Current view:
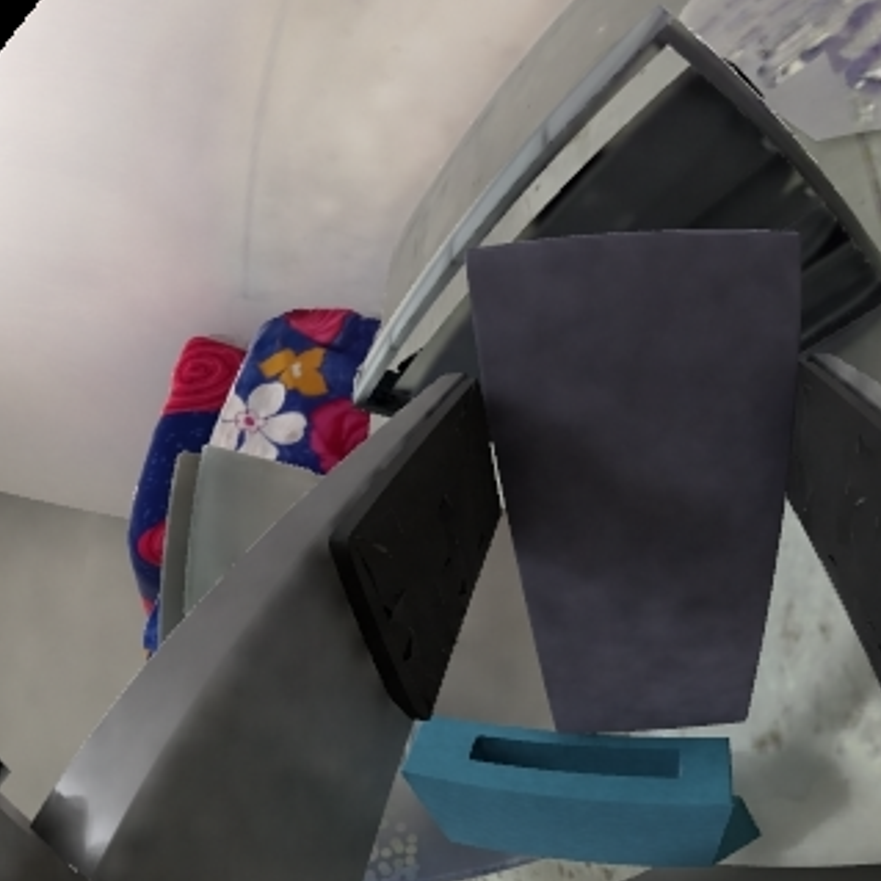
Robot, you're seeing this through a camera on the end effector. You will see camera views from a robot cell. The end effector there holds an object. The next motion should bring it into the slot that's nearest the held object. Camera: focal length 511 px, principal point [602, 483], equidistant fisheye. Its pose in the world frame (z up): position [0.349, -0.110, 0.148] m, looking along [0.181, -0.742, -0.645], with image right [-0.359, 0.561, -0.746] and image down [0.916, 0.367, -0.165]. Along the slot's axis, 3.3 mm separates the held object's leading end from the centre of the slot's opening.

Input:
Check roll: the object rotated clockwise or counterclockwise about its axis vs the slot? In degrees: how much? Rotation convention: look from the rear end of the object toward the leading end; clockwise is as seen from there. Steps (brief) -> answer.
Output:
Across its leading end, its midline runs from [557, 731] to [745, 718]
Matched to the slot, that would run from [558, 723] to [746, 726]
So it's rolled about 6° counterclockwise
So: Counterclockwise, 6°
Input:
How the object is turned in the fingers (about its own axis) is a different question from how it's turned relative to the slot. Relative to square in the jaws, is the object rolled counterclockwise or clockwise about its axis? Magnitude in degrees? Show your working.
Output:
Across its leading end, its midline runs from [557, 731] to [745, 718]
Square in the fingers, that would run from [557, 729] to [745, 720]
So it's rolled about 1° counterclockwise
So: Counterclockwise, 1°
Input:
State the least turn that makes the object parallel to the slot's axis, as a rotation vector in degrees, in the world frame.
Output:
[0, -1, 0]
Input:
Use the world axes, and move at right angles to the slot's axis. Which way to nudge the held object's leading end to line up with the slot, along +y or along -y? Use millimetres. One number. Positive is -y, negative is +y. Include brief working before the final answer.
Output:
Move right ≈ -19.4 mm, along [-0.42, 0.52, -0.74]
Move to the far side ≈ -5.4 mm, along [-0.26, -0.85, -0.45]
y: -19.4 × 0.52 + -5.4 × -0.85 = -5.5 mm
So: 5.5
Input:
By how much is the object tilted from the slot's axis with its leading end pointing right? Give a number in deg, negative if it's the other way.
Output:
1
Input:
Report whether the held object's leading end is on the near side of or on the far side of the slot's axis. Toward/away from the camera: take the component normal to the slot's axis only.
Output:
Far side
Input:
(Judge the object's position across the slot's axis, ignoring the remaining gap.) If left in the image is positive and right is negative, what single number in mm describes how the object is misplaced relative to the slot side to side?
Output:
-19.4 mm
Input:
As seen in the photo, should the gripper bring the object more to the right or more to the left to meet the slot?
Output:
It should bring it more to the left.
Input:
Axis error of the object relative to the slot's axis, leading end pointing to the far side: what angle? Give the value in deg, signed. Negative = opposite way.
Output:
1
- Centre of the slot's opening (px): [573, 758]
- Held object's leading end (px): [651, 727]
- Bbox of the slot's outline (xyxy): [467, 733, 682, 778]
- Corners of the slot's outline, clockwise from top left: [476, 733], [682, 749], [682, 778], [467, 759]
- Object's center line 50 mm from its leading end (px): [649, 572]
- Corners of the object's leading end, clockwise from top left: [557, 726], [744, 714], [746, 723], [557, 735]
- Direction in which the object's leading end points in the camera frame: [0.07, 0.87, 0.49]
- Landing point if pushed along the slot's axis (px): [651, 734]
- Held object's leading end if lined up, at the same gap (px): [572, 751]
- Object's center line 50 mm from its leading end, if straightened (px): [654, 570]
